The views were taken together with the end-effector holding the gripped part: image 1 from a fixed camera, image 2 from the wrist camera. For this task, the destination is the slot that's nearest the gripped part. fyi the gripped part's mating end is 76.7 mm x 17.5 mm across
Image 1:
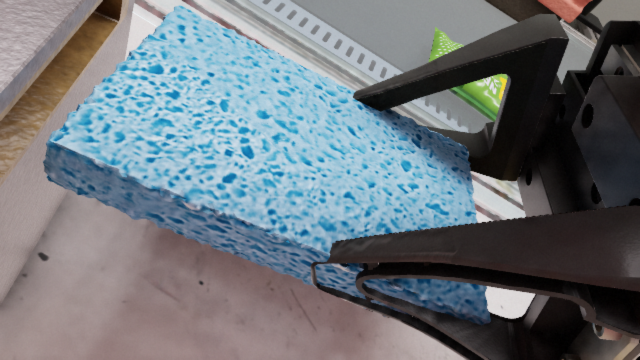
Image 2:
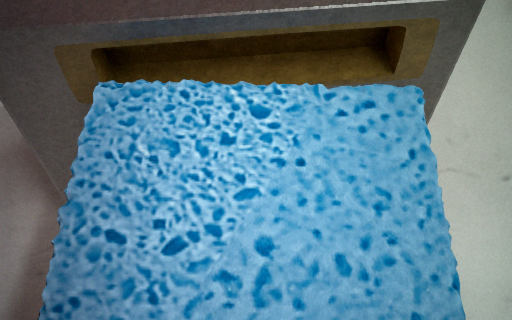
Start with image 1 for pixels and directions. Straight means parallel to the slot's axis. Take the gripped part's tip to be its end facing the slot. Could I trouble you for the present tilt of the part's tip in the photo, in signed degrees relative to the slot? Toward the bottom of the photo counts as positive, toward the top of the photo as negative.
-3°
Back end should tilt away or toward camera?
away
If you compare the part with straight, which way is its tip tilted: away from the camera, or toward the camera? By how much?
Away from the camera, 6 degrees
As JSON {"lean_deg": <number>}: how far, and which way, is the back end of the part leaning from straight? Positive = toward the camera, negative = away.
{"lean_deg": 6}
